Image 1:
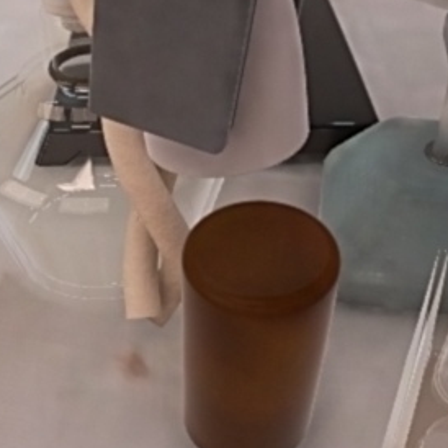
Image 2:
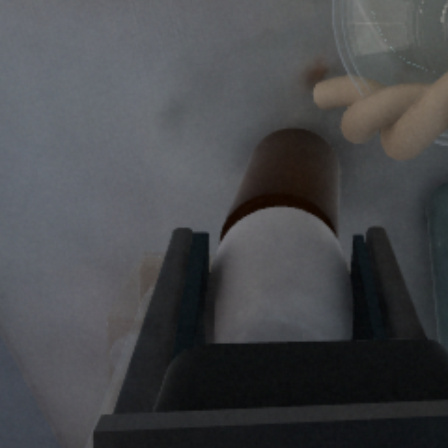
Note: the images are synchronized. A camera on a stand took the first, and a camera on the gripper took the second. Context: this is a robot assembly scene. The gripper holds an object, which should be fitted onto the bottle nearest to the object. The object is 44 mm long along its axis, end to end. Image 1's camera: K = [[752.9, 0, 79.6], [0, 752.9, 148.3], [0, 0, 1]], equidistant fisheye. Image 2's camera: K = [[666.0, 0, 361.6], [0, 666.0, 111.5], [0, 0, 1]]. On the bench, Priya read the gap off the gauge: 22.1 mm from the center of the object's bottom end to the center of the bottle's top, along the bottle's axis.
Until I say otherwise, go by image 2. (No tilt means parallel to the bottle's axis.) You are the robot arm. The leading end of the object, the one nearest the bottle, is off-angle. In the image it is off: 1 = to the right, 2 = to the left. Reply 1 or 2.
2
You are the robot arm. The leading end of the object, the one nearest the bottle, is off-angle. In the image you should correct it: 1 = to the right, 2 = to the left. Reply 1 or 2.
1
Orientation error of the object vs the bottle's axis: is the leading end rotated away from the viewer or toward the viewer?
away
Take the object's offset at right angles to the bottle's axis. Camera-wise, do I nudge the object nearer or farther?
farther
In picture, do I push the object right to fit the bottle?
No
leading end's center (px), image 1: [227, 136]
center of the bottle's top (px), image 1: [262, 244]
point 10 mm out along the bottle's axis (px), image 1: [265, 204]
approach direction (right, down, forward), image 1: [0.10, 0.82, 0.57]
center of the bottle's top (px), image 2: [279, 253]
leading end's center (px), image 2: [279, 269]
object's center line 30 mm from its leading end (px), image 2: [279, 328]
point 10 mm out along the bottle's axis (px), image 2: [275, 273]
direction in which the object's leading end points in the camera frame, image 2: [-0.12, -0.13, 0.98]
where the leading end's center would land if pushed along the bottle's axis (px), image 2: [286, 225]
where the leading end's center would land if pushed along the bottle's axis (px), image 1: [225, 229]
